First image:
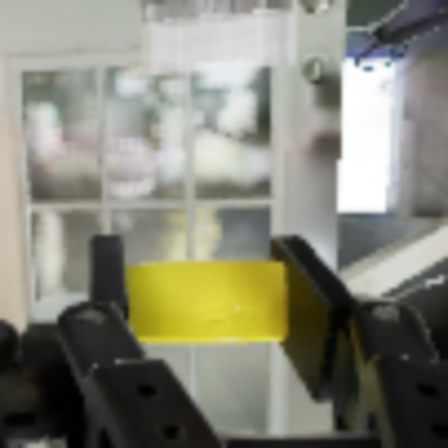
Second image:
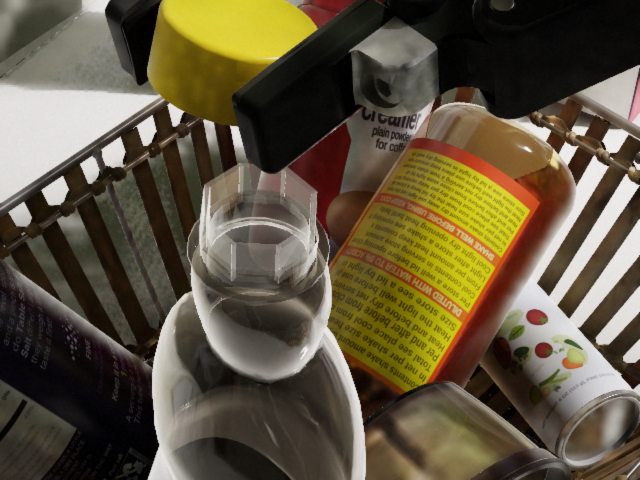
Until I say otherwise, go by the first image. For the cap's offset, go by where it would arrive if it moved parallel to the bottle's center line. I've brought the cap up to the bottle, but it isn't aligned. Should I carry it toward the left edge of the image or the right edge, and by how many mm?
The right edge, 3.2 mm

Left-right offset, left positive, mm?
3.2 mm

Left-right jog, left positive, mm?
-3.2 mm

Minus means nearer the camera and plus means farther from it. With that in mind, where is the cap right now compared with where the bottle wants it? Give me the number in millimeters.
+7.8 mm

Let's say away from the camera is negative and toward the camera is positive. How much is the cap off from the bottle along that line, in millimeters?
-7.8 mm

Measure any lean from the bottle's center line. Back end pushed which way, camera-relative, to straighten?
Away from the camera.

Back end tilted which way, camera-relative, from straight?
Toward the camera.
